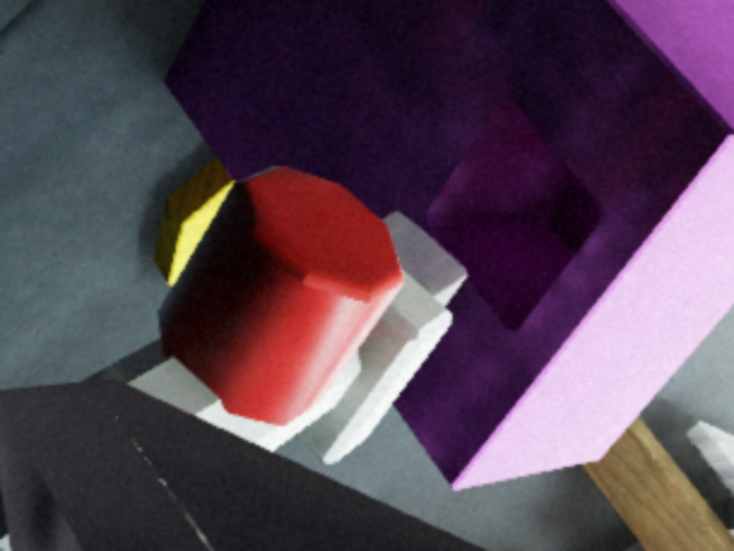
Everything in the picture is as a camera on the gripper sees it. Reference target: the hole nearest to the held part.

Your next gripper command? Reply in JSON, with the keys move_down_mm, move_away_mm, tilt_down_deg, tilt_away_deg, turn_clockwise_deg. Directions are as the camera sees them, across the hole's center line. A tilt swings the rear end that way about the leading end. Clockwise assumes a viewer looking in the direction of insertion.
{"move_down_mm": -5.0, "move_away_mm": 5.3, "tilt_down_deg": -14, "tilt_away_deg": 16, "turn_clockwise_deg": 0}
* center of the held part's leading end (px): [424, 265]
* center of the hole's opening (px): [509, 216]
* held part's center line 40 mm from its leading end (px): [213, 398]
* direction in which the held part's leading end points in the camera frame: [0.42, -0.35, 0.84]
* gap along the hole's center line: 20.3 mm
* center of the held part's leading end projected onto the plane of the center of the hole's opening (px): [546, 259]
